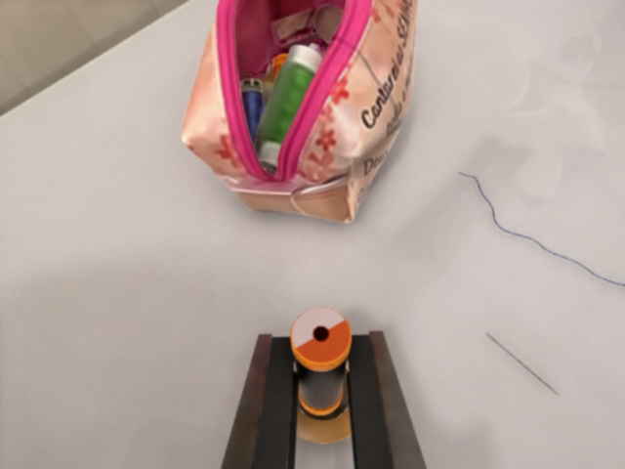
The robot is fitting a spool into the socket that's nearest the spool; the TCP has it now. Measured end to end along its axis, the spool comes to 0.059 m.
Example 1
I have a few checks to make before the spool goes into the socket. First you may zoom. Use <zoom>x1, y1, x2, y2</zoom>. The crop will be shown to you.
<zoom>230, 279, 420, 469</zoom>
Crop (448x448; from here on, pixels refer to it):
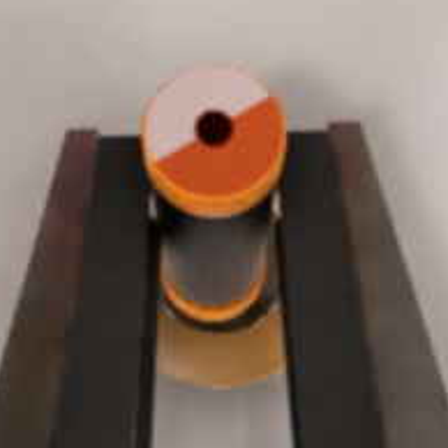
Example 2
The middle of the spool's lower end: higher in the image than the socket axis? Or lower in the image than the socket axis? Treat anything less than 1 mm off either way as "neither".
lower
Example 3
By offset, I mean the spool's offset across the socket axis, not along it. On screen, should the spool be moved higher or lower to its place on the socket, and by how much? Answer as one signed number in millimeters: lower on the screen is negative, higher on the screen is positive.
+4.0 mm
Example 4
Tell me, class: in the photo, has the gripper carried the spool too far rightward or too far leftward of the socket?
It has carried it too far leftward.
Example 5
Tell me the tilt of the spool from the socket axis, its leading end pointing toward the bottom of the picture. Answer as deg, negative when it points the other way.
12
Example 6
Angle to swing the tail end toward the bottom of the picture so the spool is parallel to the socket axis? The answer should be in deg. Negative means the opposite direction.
12
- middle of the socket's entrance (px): (216, 243)
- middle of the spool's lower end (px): (212, 266)
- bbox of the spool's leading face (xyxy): [161, 215, 264, 322]
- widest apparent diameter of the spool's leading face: 107 px
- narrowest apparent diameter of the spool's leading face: 103 px
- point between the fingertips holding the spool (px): (215, 195)
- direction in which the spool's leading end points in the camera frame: [0.01, 0.60, 0.80]
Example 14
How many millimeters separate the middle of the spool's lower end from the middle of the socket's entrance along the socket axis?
Unclear when looking along the axis: about 0 to 15 mm. A look from the side would settle it.
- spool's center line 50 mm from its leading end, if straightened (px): (212, 243)
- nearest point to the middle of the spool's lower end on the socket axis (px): (216, 242)
